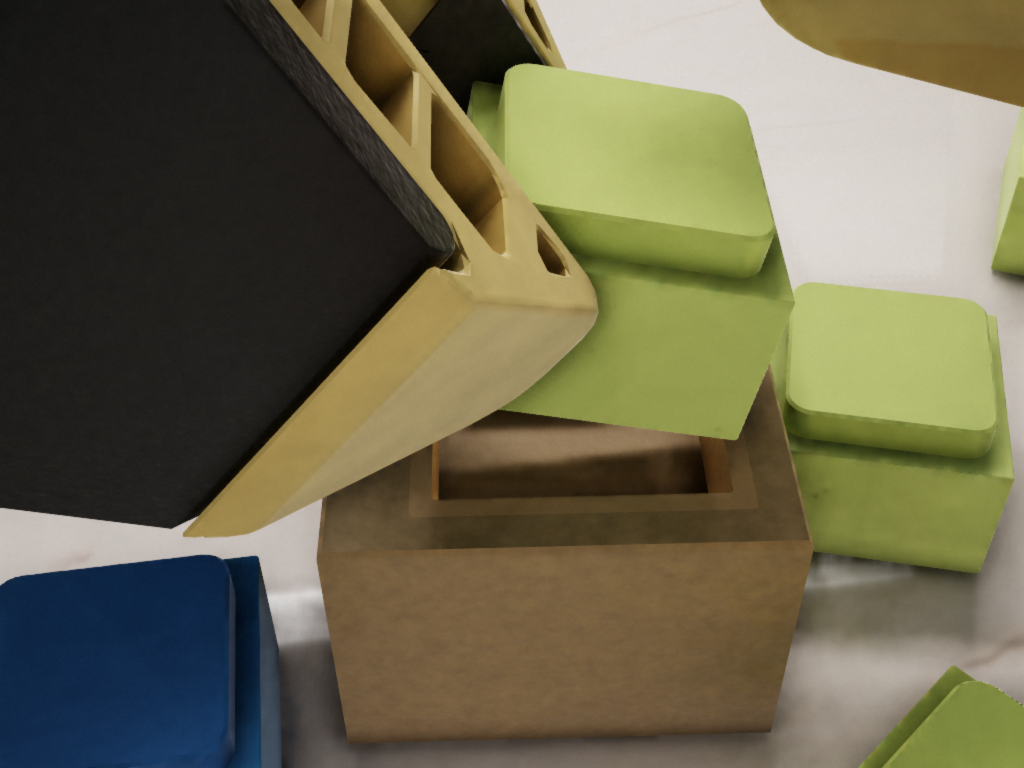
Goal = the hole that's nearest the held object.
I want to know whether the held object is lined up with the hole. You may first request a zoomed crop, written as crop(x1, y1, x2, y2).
crop(310, 30, 890, 610)
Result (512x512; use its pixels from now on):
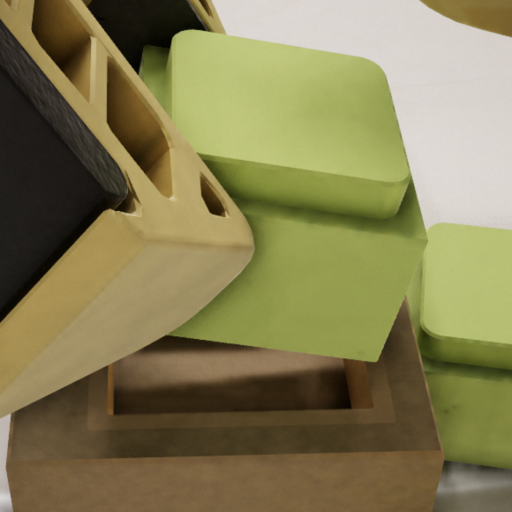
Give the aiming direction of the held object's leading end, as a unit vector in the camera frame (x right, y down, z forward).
[-0.18, 0.72, 0.67]
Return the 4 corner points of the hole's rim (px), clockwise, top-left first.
[111, 240], [340, 235], [374, 408], [107, 414]
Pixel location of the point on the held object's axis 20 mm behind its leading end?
[278, 128]
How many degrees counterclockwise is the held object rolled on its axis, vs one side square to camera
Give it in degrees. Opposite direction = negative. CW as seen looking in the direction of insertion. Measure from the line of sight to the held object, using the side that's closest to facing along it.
13
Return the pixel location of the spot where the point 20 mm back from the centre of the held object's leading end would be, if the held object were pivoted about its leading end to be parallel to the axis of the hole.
[246, 128]
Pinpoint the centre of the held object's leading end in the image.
[240, 258]
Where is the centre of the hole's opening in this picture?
[232, 318]
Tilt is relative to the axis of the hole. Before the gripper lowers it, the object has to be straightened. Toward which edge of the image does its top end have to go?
Left
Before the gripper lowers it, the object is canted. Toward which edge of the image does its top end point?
Right
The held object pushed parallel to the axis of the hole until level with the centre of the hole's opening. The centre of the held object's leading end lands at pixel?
[238, 308]
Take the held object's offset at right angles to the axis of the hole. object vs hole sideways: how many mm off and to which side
1 mm, right
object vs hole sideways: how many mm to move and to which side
1 mm, left
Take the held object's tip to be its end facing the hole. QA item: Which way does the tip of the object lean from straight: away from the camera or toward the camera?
The tip leans 2° toward the camera.
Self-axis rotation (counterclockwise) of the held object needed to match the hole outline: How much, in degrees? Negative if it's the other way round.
1
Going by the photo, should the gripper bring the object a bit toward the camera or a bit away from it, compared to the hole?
A bit toward the camera, 2 mm.
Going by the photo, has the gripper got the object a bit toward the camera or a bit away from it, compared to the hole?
A bit away from the camera, 2 mm.
